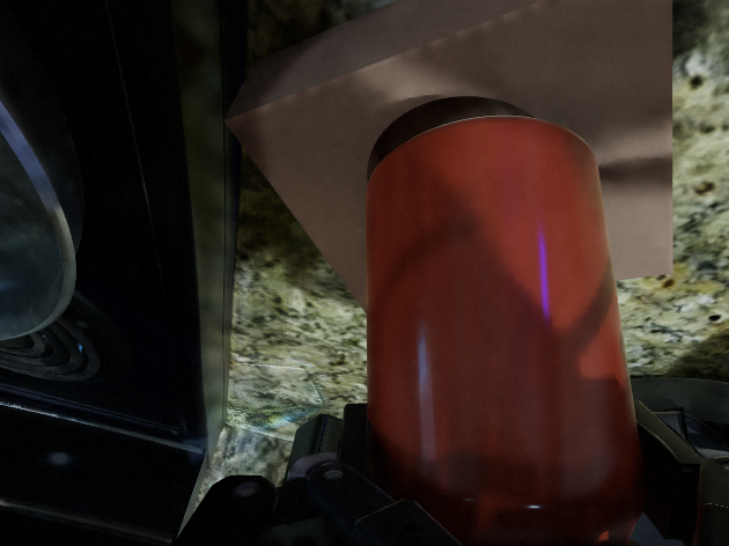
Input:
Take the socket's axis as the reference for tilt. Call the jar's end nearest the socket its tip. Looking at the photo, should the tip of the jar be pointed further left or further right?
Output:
It should be pointed further right.
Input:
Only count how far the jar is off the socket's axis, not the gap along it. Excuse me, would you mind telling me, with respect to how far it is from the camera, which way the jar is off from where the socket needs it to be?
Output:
Too near the camera
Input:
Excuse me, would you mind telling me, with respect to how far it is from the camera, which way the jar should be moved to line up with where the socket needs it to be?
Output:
Farther from the camera
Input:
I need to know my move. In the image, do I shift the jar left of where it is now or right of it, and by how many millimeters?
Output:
Left of it, 4.9 mm
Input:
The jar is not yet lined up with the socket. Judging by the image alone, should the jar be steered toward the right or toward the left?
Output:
Toward the left
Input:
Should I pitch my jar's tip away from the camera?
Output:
Yes.
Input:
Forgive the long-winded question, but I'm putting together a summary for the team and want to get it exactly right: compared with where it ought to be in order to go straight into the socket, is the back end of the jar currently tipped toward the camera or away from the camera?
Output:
Away
